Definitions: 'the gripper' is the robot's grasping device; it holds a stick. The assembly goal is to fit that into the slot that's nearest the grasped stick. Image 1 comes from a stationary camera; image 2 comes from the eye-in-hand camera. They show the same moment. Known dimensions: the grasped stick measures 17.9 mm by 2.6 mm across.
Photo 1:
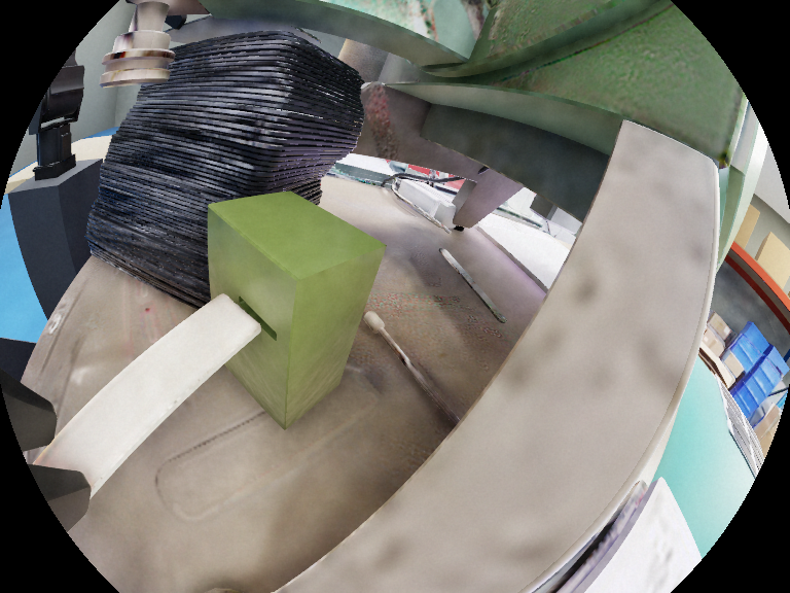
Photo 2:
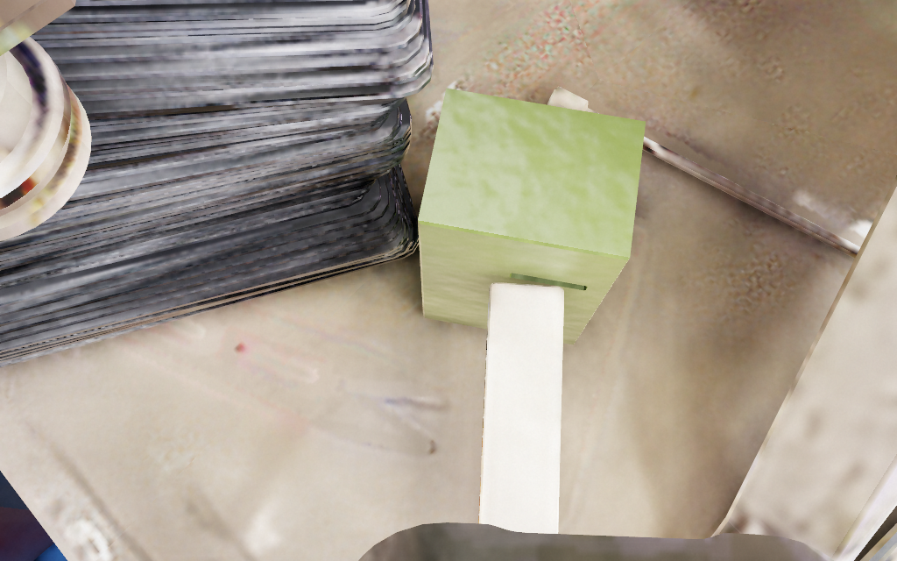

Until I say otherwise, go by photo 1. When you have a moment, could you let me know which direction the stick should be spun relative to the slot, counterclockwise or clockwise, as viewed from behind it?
Counterclockwise

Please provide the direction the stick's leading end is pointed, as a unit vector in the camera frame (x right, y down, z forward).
[0.44, -0.51, 0.74]

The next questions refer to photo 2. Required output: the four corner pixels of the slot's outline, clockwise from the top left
(510,272), (587,286), (585,290), (509,277)

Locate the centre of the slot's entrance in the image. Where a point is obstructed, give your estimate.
(548,281)

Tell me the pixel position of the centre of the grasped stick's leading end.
(526,284)

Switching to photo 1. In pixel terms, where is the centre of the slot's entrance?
(256,317)

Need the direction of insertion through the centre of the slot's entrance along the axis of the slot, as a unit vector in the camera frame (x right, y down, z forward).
[0.51, -0.35, 0.79]

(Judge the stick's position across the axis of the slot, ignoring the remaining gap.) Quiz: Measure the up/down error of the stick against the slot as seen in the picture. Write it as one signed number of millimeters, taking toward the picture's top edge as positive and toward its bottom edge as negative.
+3.5 mm

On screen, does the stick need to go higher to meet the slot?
No

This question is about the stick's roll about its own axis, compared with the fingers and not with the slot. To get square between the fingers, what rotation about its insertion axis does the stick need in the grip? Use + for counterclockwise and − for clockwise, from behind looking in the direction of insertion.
4°

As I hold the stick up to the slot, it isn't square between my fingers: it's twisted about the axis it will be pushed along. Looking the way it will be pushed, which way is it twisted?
Clockwise

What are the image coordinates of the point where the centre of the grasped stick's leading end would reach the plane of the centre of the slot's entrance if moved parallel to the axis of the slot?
(246,308)

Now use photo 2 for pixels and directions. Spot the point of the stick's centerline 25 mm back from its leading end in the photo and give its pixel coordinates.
(523,389)

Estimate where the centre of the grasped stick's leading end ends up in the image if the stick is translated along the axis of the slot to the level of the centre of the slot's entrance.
(527,278)

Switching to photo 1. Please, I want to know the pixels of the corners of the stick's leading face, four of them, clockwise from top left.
(223,291), (262,325), (263,330), (224,297)

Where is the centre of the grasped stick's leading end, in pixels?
(242,310)

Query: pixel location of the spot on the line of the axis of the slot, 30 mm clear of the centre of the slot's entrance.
(162,366)

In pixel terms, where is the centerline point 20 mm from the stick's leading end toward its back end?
(188,352)

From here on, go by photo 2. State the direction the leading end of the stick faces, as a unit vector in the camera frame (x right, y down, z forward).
[0.05, -0.98, 0.20]

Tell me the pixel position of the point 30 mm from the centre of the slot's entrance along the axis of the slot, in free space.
(529,404)

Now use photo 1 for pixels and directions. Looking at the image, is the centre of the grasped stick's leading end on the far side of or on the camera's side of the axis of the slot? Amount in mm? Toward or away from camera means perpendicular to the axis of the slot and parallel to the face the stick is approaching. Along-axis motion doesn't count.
3.5 mm to the far side

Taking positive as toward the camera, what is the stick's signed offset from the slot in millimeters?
-3.5 mm

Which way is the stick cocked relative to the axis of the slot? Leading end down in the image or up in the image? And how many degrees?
11° up

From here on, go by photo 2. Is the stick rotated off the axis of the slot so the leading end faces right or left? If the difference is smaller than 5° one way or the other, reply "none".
Left

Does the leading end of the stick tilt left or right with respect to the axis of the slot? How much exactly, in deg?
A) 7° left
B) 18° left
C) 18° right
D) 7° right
A

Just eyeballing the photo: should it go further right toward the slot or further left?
It should go further right.

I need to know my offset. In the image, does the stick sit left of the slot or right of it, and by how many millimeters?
Left of it, 4.9 mm
